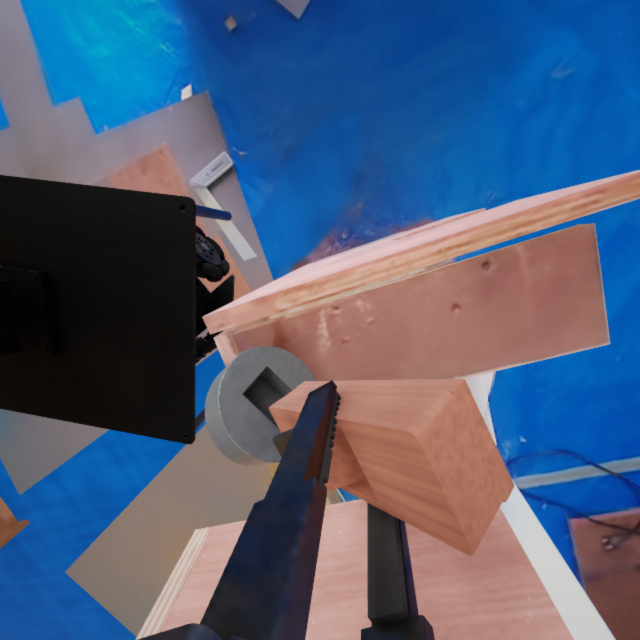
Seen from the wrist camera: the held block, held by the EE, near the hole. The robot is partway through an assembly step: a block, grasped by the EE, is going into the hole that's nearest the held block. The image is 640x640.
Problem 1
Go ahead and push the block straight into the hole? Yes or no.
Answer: No. Tilt the block's rear end 14° up in the image and 11° farther from the camera, pivoting on its leading end. Roll it 15° counterclockwise, as seen from its rear end. Move the block 20.6 mm up in the image and 10.8 mm farther from the camera. Then push it straight in.
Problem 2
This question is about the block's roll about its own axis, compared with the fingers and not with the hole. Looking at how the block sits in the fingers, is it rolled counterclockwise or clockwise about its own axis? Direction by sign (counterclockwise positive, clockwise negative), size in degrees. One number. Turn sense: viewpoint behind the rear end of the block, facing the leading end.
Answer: -10
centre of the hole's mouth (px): (275, 399)
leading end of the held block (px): (302, 422)
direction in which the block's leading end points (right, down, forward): [-0.51, 0.18, 0.84]
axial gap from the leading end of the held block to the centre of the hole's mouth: 35.8 mm
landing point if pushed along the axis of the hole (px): (274, 432)
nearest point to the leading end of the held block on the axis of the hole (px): (301, 384)
